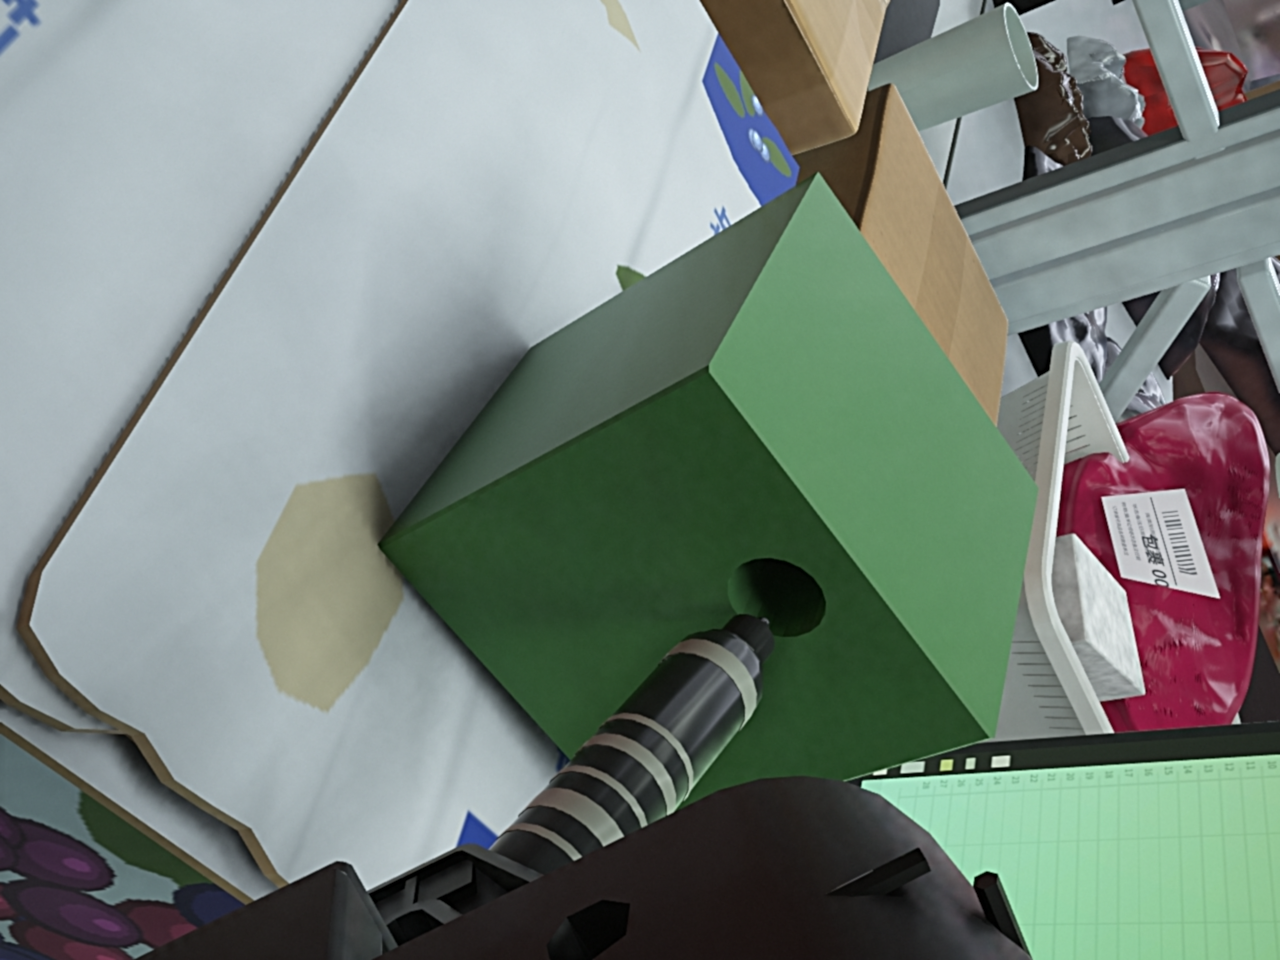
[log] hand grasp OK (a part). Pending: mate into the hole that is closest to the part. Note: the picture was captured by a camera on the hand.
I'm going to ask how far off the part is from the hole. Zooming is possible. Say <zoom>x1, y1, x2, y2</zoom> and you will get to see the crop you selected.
<zoom>440, 370, 930, 860</zoom>
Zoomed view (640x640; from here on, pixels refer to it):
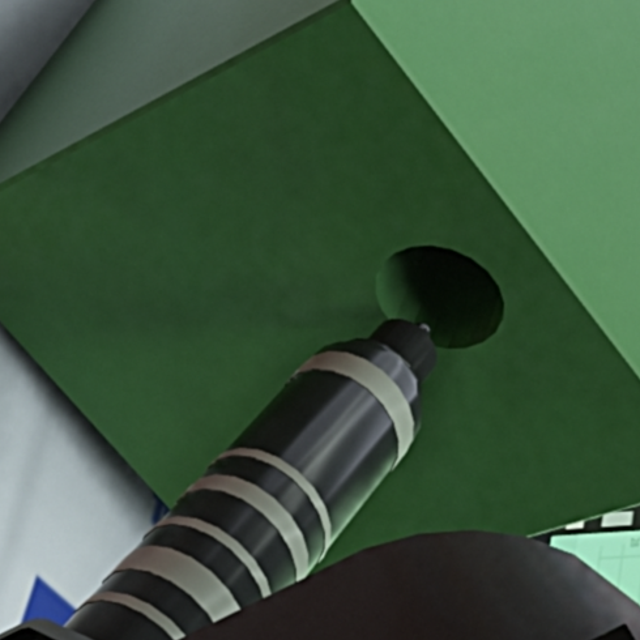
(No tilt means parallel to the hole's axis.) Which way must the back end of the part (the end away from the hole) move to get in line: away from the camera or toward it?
Away from the camera
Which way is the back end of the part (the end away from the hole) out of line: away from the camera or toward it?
Toward it
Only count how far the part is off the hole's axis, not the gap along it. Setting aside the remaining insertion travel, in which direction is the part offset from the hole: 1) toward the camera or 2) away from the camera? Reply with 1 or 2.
2
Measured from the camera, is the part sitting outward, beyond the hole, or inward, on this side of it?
Outward
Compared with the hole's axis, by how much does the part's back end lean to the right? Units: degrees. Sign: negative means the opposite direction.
-13
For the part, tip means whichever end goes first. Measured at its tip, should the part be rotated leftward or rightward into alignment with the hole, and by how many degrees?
Leftward, 13°
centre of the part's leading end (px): (424, 326)
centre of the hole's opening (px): (439, 298)
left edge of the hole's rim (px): (377, 273)
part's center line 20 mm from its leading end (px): (328, 438)
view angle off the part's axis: 43°
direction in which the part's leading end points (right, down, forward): [0.51, -0.44, 0.74]
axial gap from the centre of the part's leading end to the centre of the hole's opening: 1.9 mm
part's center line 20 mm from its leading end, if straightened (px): (369, 465)
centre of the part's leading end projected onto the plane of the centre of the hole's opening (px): (428, 314)
